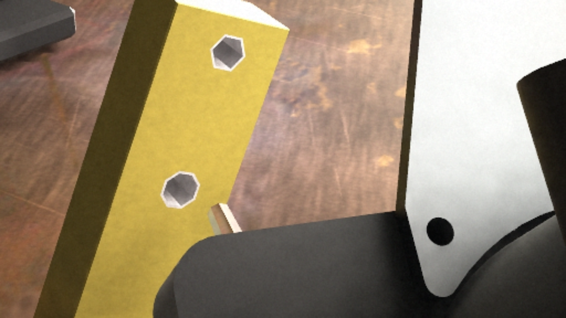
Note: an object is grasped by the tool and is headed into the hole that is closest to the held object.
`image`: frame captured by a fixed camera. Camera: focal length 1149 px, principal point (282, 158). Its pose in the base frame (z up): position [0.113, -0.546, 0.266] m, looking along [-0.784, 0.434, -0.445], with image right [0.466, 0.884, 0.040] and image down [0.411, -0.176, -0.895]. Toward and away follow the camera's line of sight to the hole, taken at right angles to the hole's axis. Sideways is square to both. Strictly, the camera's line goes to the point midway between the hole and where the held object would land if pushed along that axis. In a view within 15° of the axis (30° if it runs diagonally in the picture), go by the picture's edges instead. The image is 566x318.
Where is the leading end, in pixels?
(218, 212)
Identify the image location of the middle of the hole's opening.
(180, 190)
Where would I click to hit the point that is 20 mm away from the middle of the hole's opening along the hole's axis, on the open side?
(212, 224)
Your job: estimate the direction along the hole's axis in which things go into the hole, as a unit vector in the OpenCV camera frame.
[-0.47, -0.41, 0.78]
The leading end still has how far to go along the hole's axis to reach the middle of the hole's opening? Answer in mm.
17 mm
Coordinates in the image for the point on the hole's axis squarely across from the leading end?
(207, 219)
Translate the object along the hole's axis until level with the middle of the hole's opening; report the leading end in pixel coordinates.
(190, 183)
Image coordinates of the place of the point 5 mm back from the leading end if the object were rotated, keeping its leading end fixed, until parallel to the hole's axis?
(226, 221)
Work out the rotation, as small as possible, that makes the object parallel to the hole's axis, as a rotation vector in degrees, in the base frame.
[0, -11, 8]
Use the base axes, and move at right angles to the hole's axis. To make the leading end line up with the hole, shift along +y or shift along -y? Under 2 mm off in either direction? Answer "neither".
-y
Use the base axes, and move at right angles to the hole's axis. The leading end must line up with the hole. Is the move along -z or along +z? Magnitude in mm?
1 mm -z
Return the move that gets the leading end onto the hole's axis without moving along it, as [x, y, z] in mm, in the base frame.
[0.0, -3.0, -1.4]
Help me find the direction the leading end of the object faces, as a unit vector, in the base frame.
[-0.97, 0.13, 0.18]
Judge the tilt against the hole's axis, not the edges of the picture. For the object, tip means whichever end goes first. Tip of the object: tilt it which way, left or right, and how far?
13° to the left
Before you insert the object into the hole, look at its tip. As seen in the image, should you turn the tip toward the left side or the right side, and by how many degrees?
The left side, 13 degrees
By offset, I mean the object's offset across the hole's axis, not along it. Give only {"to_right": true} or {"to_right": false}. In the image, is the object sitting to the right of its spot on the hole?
{"to_right": true}
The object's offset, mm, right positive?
3 mm
